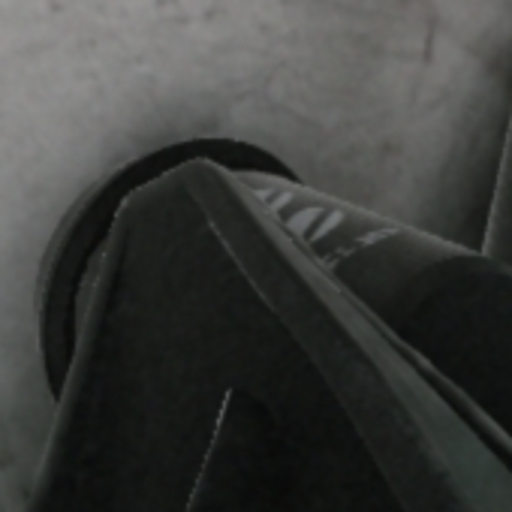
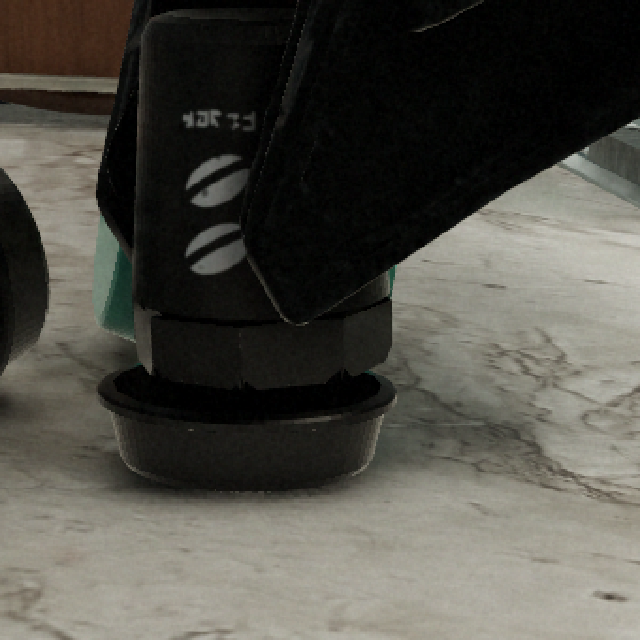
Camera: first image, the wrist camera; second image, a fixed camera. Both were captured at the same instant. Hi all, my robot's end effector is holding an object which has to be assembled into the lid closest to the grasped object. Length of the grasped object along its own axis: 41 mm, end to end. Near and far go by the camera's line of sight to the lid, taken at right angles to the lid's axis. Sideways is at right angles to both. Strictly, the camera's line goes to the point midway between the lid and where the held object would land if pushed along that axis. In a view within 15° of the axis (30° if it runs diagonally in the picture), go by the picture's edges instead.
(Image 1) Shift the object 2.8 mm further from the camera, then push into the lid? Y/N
No. Tilt the object's tail end 3 degrees toward the bottom of the picture, pivoting on its leading end. Then make that move, and slide it straight in.
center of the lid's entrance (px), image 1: [200, 308]
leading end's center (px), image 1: [198, 312]
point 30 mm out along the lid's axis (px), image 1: [377, 395]
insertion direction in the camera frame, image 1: [-0.59, -0.05, 0.81]
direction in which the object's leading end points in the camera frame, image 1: [-0.60, 0.00, 0.80]
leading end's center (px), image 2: [263, 357]
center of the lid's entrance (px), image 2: [249, 383]
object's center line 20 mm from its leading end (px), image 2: [258, 193]
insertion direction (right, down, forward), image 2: [-0.05, 0.97, 0.23]
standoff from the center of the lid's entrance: 3.9 mm
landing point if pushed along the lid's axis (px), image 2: [262, 387]
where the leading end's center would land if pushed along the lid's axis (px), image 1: [179, 302]
